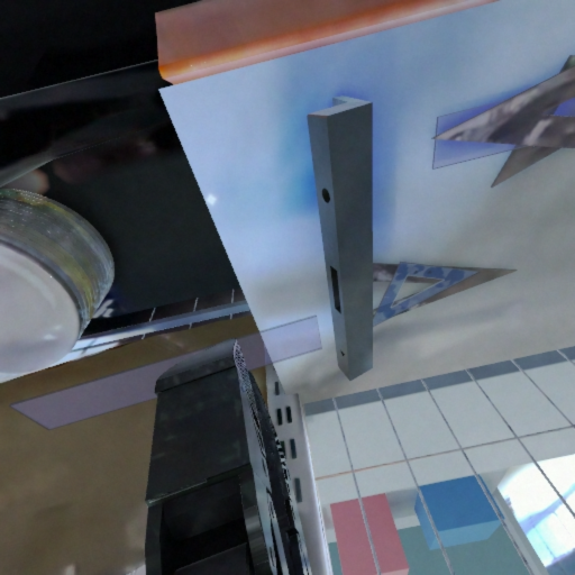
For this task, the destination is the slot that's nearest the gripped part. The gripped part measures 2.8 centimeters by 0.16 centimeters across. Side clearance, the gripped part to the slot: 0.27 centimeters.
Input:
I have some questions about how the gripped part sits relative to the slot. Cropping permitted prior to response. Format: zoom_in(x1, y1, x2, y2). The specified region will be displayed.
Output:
zoom_in(230, 230, 410, 410)
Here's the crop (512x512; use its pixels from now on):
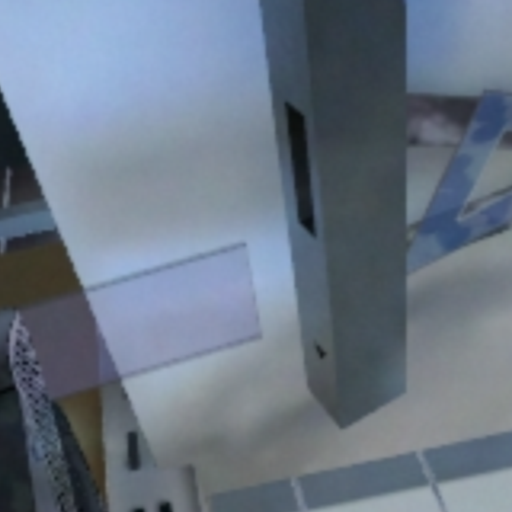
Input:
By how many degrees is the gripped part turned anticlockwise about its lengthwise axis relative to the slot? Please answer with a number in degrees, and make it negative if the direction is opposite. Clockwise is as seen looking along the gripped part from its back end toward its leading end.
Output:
-2.0
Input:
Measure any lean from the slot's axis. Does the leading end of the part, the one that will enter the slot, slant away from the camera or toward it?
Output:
toward
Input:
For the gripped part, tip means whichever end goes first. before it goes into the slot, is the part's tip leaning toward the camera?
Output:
yes
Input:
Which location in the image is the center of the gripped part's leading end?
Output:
[253, 292]
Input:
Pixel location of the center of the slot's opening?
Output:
[301, 173]
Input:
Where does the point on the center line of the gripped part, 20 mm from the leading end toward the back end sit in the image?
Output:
[155, 321]
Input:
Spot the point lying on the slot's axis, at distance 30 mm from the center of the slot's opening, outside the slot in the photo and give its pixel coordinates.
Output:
[174, 234]
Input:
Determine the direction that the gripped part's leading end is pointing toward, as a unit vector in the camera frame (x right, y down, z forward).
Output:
[0.96, -0.27, 0.05]
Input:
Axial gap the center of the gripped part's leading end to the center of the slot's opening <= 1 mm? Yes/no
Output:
no
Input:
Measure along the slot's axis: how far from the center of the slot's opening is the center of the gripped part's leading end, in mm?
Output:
21 mm
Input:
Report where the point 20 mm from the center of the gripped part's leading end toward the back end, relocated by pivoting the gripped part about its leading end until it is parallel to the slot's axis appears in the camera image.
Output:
[163, 339]
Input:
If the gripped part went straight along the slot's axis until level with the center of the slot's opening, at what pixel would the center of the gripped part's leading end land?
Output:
[344, 245]
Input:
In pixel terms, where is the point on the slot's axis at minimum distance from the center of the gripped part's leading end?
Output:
[211, 216]
